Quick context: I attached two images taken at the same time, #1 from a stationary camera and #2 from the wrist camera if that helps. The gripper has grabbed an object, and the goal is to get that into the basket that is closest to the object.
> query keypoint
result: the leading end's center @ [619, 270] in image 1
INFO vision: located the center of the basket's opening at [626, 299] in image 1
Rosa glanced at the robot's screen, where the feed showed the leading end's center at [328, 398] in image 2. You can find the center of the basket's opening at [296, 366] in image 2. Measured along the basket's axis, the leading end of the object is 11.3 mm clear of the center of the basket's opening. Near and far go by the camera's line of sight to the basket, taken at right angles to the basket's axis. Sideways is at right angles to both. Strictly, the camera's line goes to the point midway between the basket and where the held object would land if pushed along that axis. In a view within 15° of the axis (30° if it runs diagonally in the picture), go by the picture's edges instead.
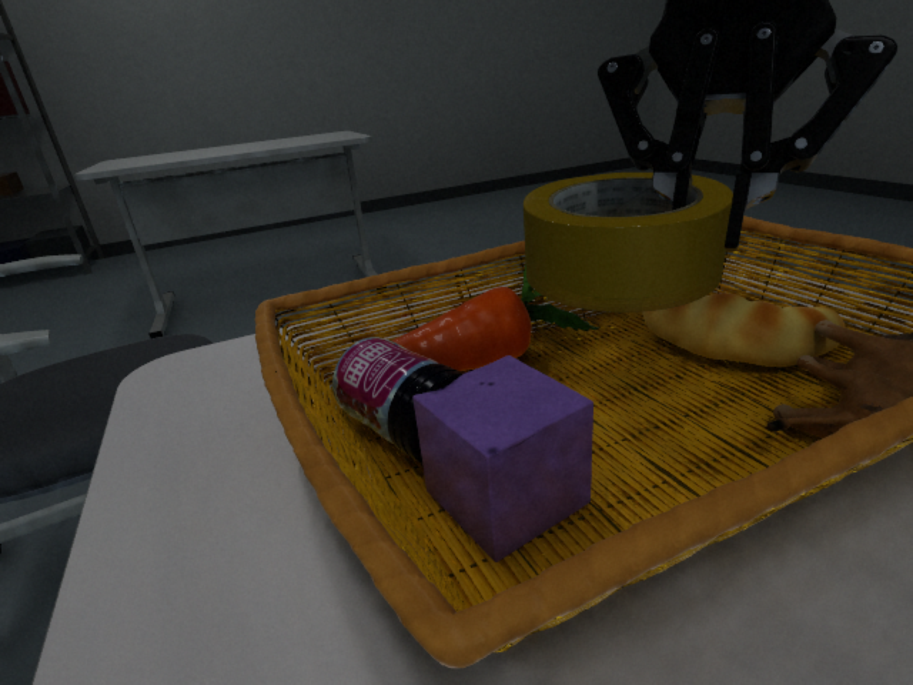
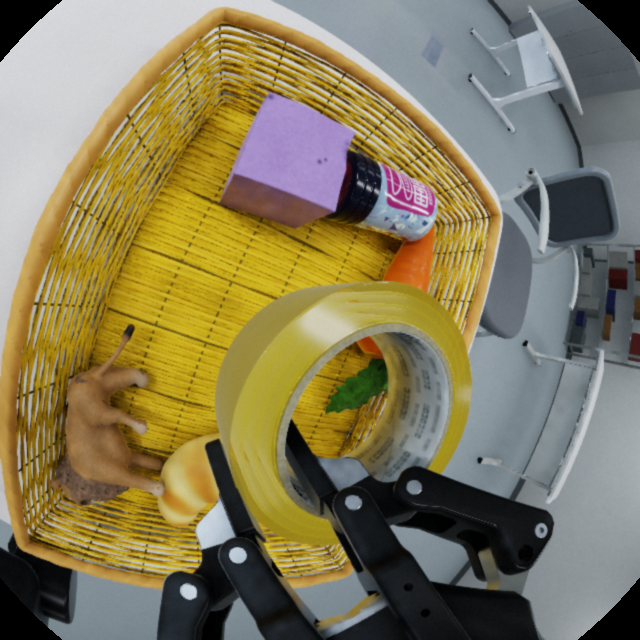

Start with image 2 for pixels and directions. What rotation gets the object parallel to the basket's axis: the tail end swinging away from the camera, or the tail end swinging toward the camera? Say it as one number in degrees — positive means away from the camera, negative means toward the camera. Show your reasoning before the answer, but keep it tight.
Leading end at [328, 398]
30 mm back along its center line: [360, 419]
If it were straight, that would be at [362, 422]
The difference has a component of 2.7 px toward the camera
At about 1.68 px/mm, that's 2.7 / 1.68 = 1.6 mm
Its tail end leans asin(1.6 / 30) = 3° that way, so its leading end points away from the camera
So: 3

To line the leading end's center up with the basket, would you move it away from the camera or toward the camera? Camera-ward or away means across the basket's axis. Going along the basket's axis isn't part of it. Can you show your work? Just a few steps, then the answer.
Image 2: leading end at [328, 398], basket at [296, 366]
Image 1: leading end at [619, 270], basket at [626, 299]
Let g be the gap along the axis, d the offset away from image 2's camera, and s the offset downward in image 2
s ≈ 3.8 mm
In image 2 it looks 21.9 mm out along the axis: 0.47 g + 0.88 d - 0.03 s = 21.9
In image 1 it looks 17.5 mm out along the axis: 0.92 g + 0.34 d + 0.17 s = 17.5
Solving: g = 11.3 mm, d = 19.0 mm
So: toward

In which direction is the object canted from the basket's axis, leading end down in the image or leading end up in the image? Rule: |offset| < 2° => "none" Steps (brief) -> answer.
Leading end at [328, 398]
30 mm back along its center line: [360, 419]
If it were straight, that would be at [362, 422]
The difference has a component of 1.7 px up in the image
At about 2.38 px/mm, that's 1.7 / 2.38 = 0.7 mm
Its tail end leans asin(0.7 / 30) = 1° that way, so its leading end points down in the image
So: none
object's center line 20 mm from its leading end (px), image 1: [620, 238]
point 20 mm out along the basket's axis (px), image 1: [627, 267]
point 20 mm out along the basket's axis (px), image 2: [314, 378]
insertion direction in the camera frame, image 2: [-0.46, -0.12, 0.88]
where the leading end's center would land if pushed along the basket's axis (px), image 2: [317, 390]
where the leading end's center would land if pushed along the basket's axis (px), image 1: [618, 288]
